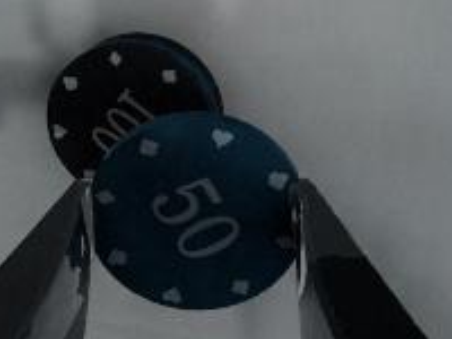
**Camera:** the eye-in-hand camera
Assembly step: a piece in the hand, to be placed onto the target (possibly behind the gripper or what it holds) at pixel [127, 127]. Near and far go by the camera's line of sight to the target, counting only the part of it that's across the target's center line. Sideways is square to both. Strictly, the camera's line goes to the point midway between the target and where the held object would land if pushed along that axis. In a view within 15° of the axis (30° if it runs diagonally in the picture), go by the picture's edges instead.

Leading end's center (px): (197, 208)
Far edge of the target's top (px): (96, 194)
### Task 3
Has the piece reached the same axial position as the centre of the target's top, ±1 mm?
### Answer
No
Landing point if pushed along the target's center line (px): (218, 142)
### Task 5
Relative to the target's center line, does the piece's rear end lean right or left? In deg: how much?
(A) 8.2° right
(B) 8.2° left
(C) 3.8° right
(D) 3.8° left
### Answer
A
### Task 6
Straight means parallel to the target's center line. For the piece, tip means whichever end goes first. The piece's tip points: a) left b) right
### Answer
a
